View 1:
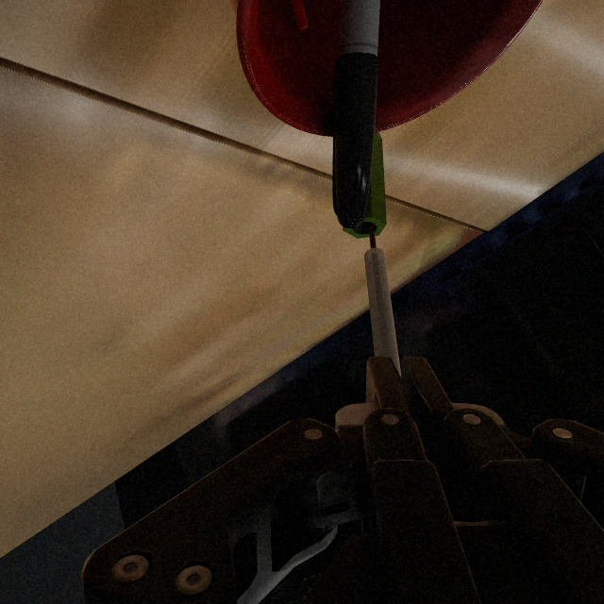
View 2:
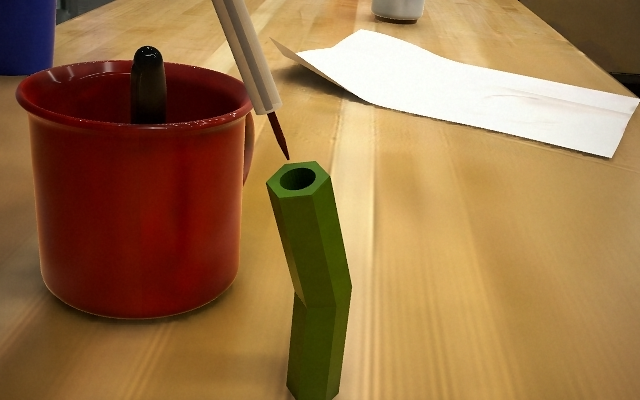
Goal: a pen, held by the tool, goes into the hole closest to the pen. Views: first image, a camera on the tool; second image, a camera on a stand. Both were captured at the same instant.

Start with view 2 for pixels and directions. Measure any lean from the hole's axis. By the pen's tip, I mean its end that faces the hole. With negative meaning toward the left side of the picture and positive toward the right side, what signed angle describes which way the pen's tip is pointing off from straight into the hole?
+7.2°
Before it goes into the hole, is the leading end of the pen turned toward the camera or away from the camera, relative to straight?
toward
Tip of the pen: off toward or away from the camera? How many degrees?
Toward, 14.5°
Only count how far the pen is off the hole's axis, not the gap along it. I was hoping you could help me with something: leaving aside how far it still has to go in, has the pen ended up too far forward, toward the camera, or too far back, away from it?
back
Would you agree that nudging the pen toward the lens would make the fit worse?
No
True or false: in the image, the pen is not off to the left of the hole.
False
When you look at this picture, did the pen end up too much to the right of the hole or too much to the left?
left
